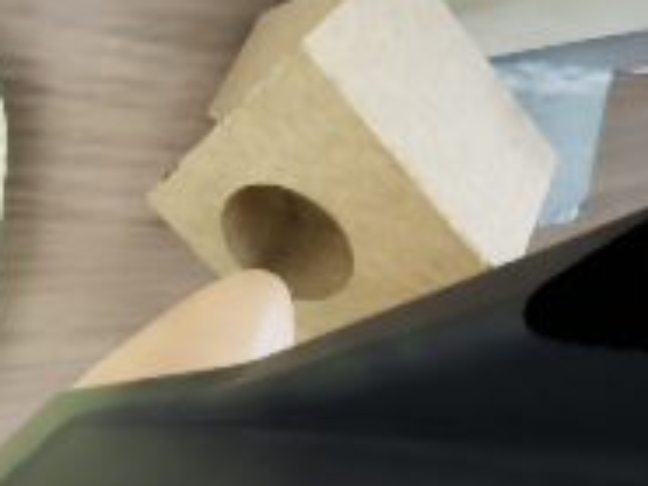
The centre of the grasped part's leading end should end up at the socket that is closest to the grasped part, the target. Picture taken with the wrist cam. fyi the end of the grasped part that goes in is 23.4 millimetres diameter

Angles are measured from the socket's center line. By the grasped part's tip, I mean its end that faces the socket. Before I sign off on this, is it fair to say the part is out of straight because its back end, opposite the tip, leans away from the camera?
Yes

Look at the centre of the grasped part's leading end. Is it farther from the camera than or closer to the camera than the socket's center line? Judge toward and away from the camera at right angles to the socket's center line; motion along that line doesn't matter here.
closer

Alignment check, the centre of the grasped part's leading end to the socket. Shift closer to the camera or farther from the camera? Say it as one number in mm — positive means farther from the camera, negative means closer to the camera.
+5

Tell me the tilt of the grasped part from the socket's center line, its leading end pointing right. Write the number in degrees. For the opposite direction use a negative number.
-4

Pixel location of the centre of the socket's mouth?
(283,246)

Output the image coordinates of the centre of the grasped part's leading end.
(271,277)

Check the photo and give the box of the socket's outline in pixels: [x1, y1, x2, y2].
[220, 183, 354, 300]

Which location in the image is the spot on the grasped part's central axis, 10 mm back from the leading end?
(239,330)

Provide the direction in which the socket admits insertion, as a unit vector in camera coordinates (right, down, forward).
[0.51, -0.66, 0.54]

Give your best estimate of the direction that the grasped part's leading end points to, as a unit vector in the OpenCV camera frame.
[0.49, -0.77, 0.41]

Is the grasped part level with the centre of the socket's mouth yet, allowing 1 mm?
no

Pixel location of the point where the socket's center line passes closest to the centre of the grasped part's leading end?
(251,290)

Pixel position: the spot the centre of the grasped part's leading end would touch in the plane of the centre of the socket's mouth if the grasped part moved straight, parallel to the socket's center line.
(303,233)
